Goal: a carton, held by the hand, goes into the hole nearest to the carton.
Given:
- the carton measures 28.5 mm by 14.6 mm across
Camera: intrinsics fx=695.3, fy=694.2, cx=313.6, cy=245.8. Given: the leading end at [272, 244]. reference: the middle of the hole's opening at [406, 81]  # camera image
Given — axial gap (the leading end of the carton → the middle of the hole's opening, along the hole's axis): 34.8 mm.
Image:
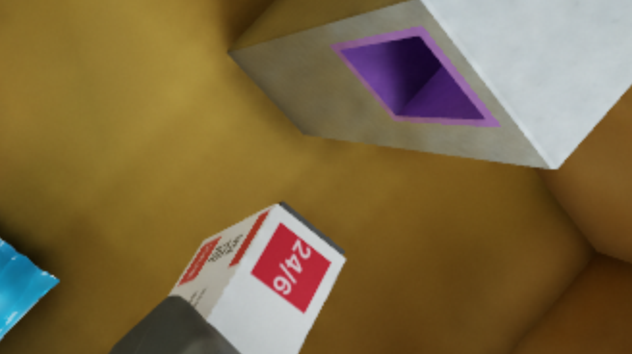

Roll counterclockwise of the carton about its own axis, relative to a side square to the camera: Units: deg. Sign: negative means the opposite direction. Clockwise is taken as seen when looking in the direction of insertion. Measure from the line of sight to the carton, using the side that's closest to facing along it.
-18
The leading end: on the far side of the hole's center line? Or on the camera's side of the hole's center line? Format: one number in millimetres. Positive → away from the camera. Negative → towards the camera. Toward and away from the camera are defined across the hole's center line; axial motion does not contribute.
6.5
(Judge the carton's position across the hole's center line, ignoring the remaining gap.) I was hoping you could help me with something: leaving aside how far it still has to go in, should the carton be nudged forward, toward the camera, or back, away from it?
forward
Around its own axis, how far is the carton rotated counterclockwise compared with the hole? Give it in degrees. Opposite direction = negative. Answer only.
5
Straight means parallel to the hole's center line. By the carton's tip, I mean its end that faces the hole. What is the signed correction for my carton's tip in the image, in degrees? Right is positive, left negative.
11°
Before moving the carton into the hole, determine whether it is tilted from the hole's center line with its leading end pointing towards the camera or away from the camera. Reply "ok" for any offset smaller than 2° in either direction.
away
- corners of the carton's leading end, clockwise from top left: [206, 235], [279, 197], [349, 253], [266, 281]
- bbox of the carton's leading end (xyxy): [206, 197, 349, 281]
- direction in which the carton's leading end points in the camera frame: [0.43, -0.78, 0.45]
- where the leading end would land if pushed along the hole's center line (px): [405, 99]
